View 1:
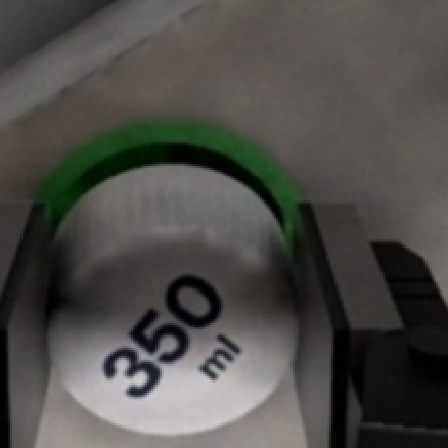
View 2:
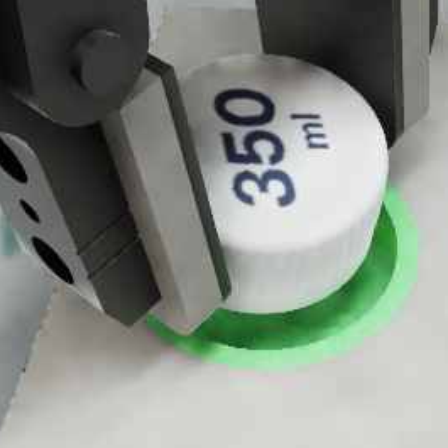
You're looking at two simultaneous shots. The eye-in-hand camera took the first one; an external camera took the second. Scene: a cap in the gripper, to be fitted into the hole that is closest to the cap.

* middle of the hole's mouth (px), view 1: [166, 263]
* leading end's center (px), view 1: [168, 265]
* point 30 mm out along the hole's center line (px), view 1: [177, 382]
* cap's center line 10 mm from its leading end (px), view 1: [172, 315]
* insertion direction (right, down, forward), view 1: [-0.04, -0.24, 0.97]
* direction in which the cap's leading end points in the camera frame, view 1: [-0.04, -0.41, 0.91]
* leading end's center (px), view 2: [257, 213]
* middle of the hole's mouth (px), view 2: [271, 246]
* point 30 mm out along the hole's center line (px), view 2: [252, 69]
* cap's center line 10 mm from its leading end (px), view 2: [262, 165]
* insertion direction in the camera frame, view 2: [0.08, 0.64, 0.76]
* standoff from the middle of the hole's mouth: 5.0 mm
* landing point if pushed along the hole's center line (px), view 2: [260, 239]
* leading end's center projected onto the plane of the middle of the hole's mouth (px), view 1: [166, 249]
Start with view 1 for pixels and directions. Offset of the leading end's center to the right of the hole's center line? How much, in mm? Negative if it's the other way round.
0.2
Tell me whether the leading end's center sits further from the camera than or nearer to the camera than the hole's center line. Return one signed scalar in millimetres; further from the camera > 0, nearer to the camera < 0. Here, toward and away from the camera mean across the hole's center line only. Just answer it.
-2.0
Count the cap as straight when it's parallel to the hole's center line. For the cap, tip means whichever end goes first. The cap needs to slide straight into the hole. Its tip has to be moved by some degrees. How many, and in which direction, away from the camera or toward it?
11 degrees, away from the camera.
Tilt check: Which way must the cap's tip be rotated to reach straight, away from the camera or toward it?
The tip must be rotated 11° away from the camera.
